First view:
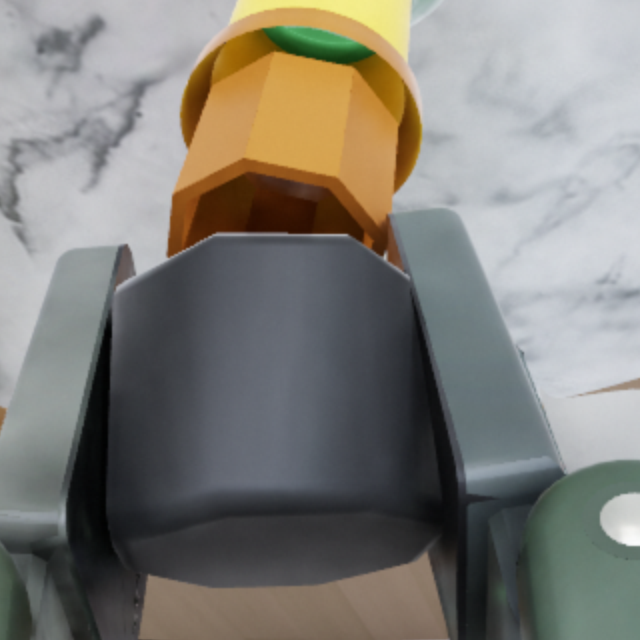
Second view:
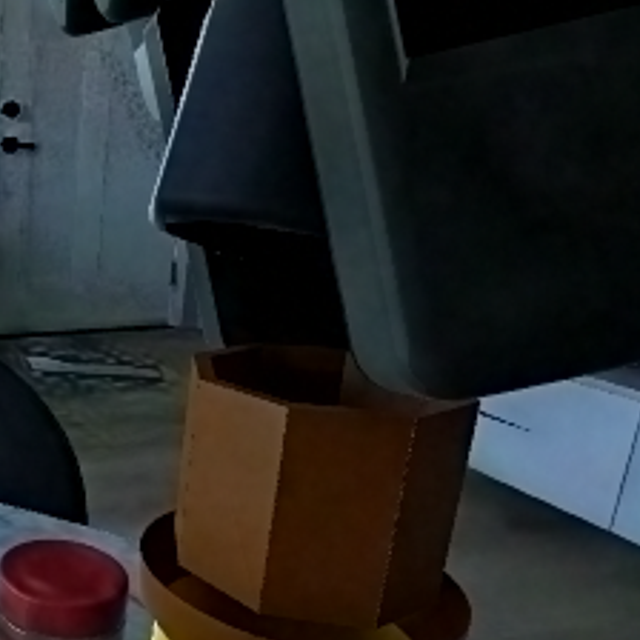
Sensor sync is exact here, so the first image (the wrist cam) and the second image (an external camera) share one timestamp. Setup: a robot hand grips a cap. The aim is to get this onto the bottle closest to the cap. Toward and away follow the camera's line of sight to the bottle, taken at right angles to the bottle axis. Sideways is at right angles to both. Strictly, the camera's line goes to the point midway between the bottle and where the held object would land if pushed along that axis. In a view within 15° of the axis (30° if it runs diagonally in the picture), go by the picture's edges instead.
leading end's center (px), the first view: (266, 308)
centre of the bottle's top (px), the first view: (273, 249)
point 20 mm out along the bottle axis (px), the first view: (234, 419)
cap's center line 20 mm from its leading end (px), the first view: (279, 537)
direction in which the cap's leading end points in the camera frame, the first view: [-0.02, -0.77, 0.64]
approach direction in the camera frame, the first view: [0.21, -0.60, 0.77]
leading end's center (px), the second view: (299, 255)
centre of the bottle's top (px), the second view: (322, 374)
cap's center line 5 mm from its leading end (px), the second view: (317, 197)
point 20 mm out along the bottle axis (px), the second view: (360, 135)
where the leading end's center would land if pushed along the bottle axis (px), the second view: (282, 370)
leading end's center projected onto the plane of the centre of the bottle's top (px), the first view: (284, 227)

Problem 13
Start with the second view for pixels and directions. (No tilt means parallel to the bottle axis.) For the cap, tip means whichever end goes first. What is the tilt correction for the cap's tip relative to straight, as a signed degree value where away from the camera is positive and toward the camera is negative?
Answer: +16°

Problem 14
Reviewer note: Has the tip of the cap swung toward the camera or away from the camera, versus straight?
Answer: The tip has swung 16° toward the camera.

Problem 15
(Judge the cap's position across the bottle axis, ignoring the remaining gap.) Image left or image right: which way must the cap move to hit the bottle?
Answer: Image right

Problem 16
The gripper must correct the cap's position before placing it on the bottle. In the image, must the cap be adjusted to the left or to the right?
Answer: To the right
